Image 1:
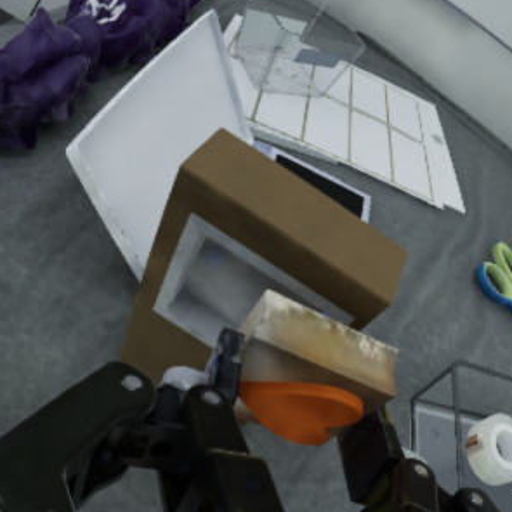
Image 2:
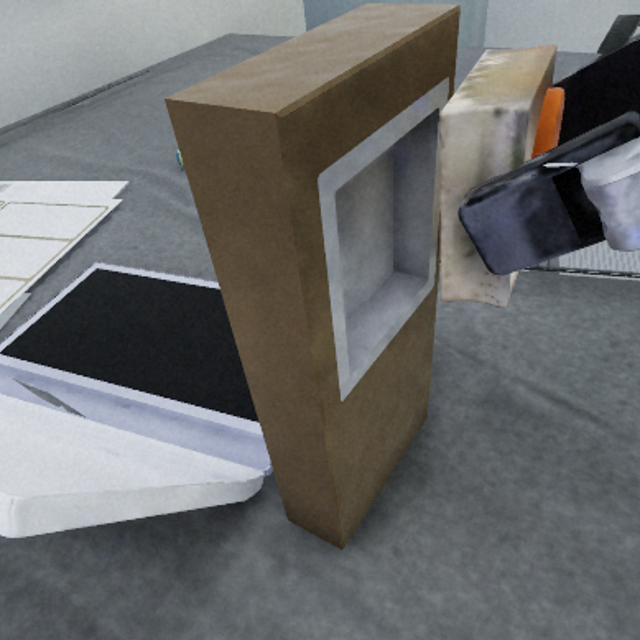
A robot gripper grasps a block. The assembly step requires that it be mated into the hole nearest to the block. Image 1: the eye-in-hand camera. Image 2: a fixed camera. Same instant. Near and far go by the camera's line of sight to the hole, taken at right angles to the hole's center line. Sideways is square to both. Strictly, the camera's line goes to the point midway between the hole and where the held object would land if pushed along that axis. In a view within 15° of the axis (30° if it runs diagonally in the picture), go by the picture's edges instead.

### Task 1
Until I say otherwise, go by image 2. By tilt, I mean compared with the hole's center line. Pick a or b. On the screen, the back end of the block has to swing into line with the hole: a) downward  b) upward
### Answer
a
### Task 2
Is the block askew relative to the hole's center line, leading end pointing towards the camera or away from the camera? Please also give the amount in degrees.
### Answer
6° towards
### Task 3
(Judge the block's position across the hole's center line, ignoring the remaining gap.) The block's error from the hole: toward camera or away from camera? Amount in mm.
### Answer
Away from camera, 17.2 mm.
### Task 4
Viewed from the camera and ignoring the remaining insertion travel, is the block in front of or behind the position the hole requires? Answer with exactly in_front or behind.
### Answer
behind
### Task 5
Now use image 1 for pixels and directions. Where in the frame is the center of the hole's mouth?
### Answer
(239, 314)
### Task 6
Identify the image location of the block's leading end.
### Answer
(300, 356)
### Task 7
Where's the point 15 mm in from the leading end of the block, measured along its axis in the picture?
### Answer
(293, 393)
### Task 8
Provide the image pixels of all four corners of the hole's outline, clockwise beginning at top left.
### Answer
(200, 231), (334, 317), (271, 376), (165, 310)
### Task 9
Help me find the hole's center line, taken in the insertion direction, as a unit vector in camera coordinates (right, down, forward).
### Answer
[0.30, -0.68, 0.67]
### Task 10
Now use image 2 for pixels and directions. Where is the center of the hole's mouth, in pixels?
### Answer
(392, 247)
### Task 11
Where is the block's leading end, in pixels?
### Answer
(461, 178)
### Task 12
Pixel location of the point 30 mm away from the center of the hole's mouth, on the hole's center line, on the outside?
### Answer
(500, 273)
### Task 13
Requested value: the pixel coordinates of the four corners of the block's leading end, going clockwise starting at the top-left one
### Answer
(485, 49), (476, 220), (439, 302), (438, 112)
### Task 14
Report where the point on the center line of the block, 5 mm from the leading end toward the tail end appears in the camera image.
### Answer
(480, 178)
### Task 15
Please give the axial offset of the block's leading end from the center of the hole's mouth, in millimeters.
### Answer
8.4
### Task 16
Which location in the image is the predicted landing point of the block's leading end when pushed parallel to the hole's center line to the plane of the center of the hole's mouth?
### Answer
(434, 173)
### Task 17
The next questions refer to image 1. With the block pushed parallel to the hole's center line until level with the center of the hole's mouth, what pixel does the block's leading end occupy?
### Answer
(308, 339)
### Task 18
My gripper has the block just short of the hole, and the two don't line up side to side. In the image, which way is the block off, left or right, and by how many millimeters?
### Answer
Right, 26.4 mm
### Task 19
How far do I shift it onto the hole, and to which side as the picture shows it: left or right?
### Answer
26.4 mm to the left
